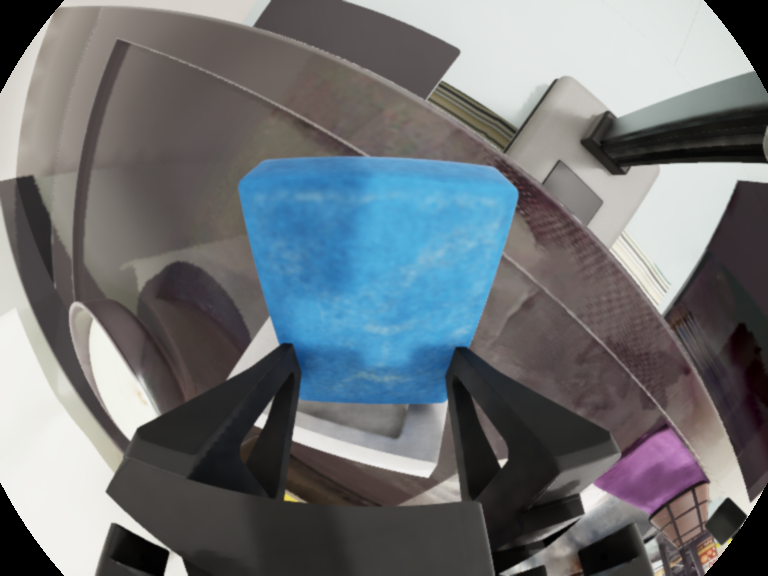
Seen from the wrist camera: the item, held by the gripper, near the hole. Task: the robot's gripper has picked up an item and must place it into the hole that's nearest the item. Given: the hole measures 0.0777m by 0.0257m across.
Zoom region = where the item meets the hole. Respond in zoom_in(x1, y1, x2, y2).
zoom_in(180, 130, 590, 540)
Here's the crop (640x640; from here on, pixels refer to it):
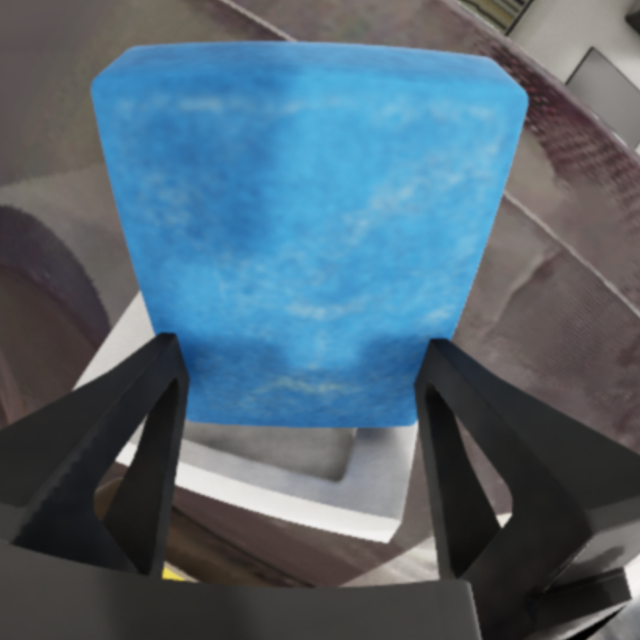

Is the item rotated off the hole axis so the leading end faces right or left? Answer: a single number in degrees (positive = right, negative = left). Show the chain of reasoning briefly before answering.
Leading end at (301, 401)
50 mm back along its center line: (303, 295)
If it were straight, that would be at (299, 295)
The difference has a component of 3.9 px right
At about 4.14 px/mm, that's 3.9 / 4.14 = 0.9 mm
Its rear end leans asin(0.9 / 50) = 1° that way, so its leading end points left
=> -1

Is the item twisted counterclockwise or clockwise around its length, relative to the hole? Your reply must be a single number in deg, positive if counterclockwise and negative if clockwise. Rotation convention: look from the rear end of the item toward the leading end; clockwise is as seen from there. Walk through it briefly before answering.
Across its leading end, its midline runs from (190, 396) to (411, 401)
Matched to the hole, that would run from (198, 373) to (411, 426)
So it's rolled about 15° counterclockwise
=> 15

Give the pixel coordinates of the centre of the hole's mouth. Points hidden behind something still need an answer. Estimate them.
(237, 419)

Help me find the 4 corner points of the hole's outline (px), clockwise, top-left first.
(153, 360), (360, 415), (342, 484), (121, 416)

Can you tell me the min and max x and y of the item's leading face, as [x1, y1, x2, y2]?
[185, 371, 415, 428]

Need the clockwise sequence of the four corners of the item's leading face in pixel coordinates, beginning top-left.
(195, 371), (407, 375), (415, 428), (185, 423)

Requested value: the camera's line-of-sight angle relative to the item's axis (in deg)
30°

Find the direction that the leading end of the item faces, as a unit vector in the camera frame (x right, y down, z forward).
[-0.04, 0.76, 0.65]

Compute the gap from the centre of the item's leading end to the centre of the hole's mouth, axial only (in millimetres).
7.5 mm

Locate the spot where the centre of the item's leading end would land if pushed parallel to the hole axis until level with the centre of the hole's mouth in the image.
(301, 412)

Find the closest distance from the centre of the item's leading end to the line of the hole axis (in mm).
21.5 mm
